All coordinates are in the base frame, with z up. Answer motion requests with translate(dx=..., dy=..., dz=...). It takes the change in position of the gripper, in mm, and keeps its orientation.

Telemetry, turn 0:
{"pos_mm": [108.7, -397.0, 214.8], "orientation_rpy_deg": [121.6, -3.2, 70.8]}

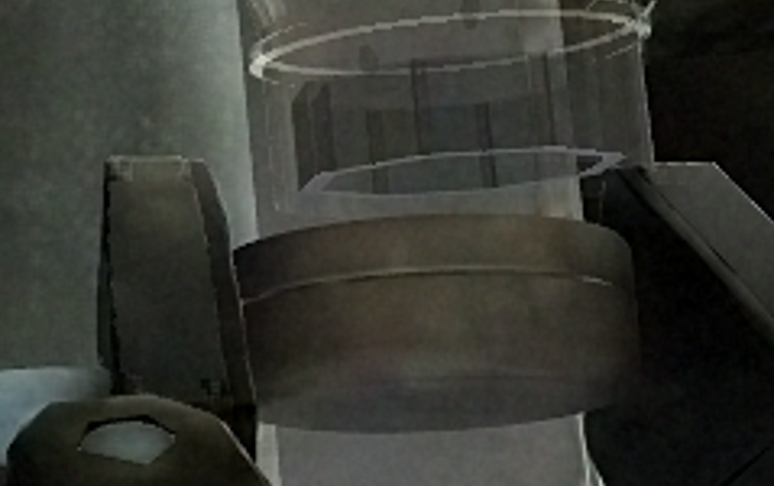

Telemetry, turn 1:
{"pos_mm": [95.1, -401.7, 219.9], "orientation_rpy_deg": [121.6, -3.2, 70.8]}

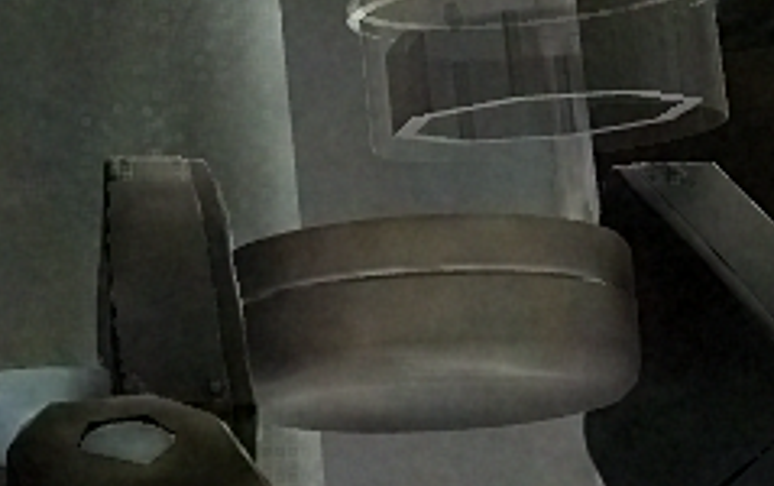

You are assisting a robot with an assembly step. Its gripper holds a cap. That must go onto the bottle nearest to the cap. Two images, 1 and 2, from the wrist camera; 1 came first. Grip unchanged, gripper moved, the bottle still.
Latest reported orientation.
[121.6, -3.2, 70.8]
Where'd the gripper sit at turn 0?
[108.7, -397.0, 214.8]
